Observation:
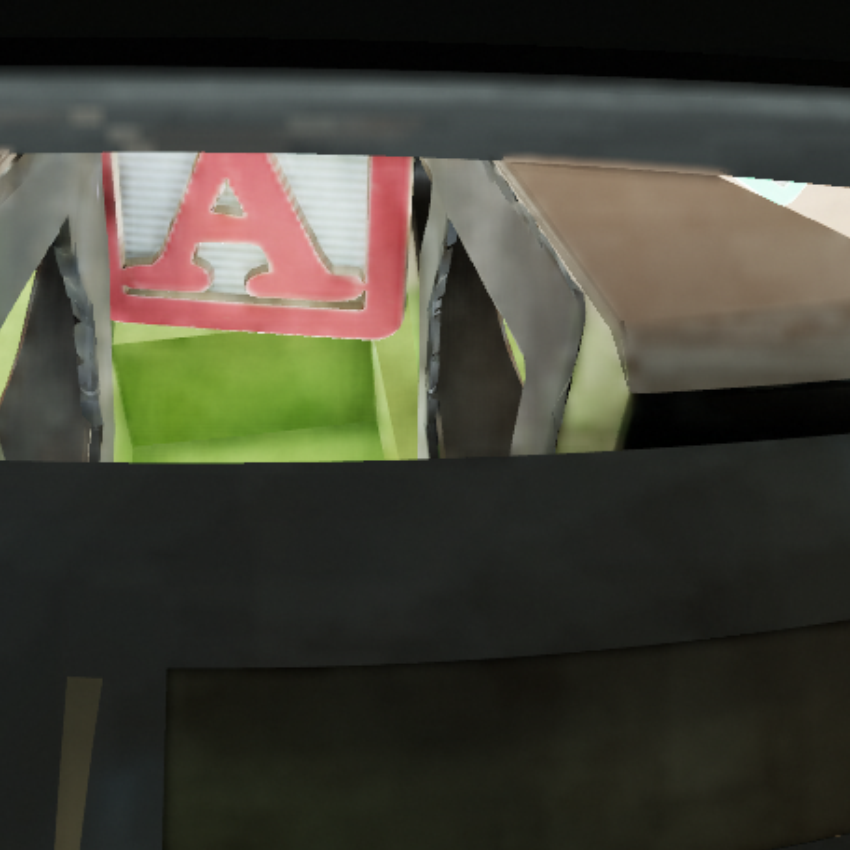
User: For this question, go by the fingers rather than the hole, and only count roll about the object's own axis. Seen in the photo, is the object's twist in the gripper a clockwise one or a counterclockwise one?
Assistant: It's a clockwise twist.

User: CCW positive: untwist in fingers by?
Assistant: +8°

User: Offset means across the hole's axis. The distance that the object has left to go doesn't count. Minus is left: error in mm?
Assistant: 5.3 mm

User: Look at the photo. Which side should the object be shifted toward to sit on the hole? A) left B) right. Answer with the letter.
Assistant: A

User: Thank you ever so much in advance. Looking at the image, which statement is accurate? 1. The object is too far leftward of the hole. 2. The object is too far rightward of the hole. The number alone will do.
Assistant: 2

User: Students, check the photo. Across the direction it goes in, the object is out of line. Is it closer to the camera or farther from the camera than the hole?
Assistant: Closer

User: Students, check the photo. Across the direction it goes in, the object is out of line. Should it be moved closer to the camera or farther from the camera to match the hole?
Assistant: Farther

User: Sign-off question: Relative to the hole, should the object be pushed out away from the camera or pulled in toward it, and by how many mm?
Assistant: Out away from the camera, 2.3 mm

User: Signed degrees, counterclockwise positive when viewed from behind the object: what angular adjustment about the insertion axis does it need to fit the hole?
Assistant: +10

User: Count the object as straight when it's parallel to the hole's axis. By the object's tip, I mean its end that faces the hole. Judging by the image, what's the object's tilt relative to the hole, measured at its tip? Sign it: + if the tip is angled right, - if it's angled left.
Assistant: -5°

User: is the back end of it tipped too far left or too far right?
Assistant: right

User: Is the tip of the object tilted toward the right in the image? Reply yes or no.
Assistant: no
